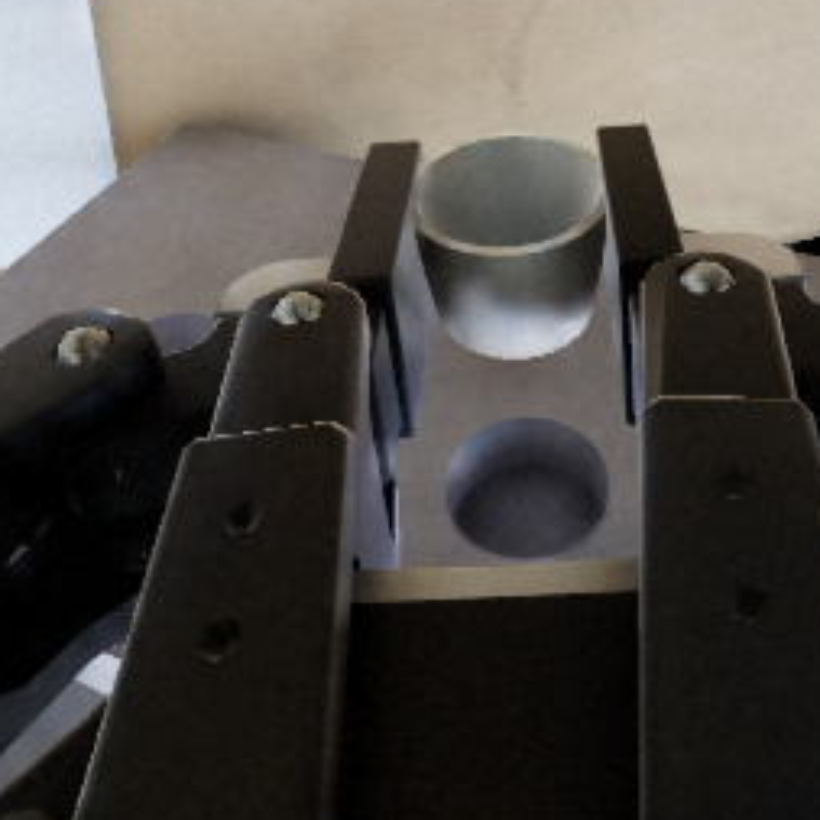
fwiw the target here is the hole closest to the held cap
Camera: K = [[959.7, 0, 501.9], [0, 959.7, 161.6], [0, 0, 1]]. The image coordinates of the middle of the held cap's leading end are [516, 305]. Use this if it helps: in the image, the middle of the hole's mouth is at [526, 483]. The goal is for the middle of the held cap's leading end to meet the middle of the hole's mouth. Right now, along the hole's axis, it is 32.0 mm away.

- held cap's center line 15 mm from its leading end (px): [510, 220]
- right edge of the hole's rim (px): [609, 476]
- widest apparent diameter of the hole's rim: 166 px
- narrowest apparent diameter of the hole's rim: 141 px
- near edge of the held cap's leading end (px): [521, 363]
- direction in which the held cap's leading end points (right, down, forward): [0.06, 0.82, 0.56]
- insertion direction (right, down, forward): [0.06, 0.81, 0.58]
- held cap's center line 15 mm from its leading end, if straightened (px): [510, 221]
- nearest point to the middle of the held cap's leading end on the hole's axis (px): [514, 335]
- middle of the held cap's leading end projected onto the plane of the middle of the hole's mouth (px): [527, 452]

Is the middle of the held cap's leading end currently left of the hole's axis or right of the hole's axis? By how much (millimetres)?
right, 0.6 mm

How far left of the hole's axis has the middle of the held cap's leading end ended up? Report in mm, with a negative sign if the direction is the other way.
-0.6

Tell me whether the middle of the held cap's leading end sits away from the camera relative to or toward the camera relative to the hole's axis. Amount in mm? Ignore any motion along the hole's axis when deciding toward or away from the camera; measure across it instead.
away, 5.6 mm
